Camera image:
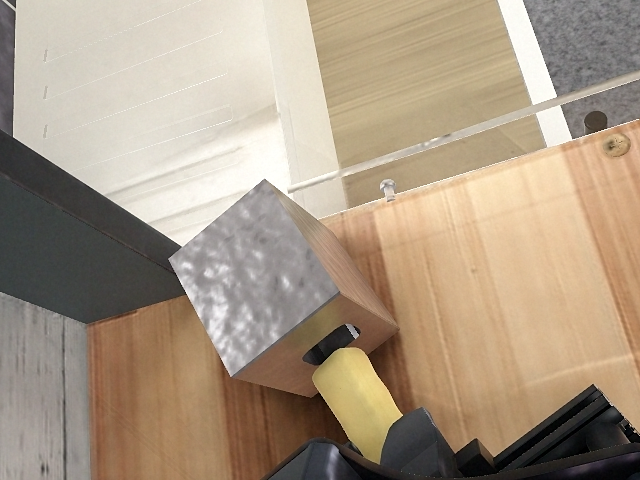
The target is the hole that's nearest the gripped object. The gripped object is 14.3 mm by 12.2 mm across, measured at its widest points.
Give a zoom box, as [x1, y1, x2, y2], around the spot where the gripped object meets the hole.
[280, 290, 470, 480]
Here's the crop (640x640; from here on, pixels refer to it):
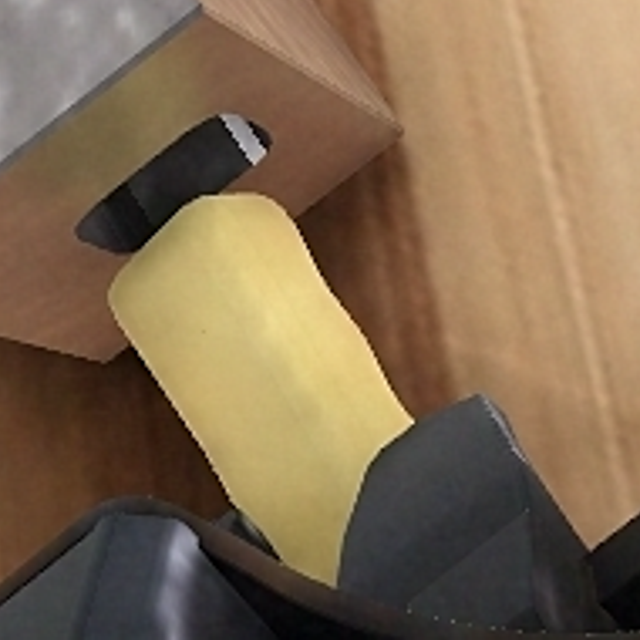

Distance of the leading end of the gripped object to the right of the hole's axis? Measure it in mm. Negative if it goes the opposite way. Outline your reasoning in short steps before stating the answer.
Leading end at (180, 234), hole at (174, 185)
Gap along the axis ≈ 3.8 mm
Pushed straight in, it lands at (156, 195)
Its miss has a component of 20.6 px to the left
Scale that way ≈ 12.4 px/mm
Offset = 20.6 / 12.4 = 1.7 mm
=> -1.7

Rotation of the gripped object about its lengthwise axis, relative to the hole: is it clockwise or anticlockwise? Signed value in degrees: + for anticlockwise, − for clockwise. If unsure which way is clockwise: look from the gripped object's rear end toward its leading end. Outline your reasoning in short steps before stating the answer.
Across its leading end, its midline runs from (130, 285) to (231, 181)
Matched to the hole, that would run from (115, 284) to (245, 182)
So it's rolled about 20° anticlockwise
=> 20

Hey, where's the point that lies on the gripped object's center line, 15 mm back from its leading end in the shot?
(280, 390)

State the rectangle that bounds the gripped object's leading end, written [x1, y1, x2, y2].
[99, 181, 259, 287]

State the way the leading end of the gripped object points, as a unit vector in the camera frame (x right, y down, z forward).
[-0.51, -0.73, 0.46]

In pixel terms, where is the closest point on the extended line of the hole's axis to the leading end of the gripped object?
(198, 223)

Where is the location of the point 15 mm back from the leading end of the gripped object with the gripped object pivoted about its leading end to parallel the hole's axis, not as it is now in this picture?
(277, 390)
